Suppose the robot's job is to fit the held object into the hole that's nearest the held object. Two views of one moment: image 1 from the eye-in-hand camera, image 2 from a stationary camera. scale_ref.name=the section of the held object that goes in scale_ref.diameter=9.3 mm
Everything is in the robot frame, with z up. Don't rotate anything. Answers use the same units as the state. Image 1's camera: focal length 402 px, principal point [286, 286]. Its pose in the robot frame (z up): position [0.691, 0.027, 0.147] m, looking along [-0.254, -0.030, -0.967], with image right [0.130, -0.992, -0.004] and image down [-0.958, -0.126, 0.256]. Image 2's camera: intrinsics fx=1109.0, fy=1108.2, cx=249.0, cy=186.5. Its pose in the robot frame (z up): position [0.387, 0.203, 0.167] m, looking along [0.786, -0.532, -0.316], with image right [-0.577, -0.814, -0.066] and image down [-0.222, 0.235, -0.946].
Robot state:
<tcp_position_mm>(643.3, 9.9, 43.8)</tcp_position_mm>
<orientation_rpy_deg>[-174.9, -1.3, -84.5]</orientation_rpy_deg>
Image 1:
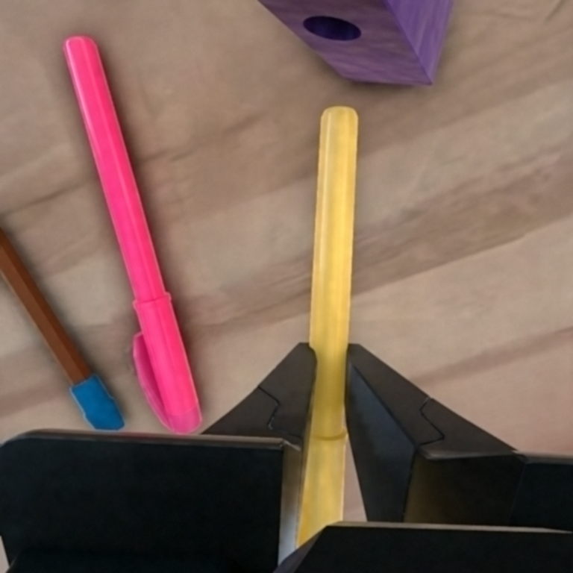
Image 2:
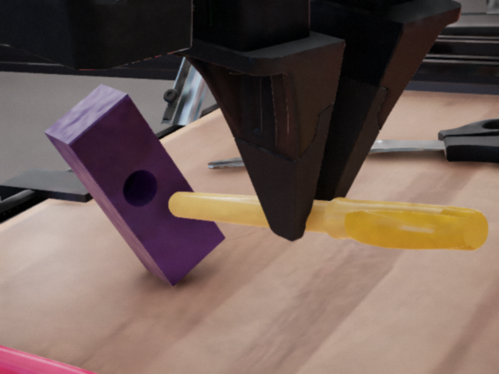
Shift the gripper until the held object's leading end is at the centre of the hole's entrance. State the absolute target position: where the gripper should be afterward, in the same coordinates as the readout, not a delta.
(660.1, 14.9, 47.0)
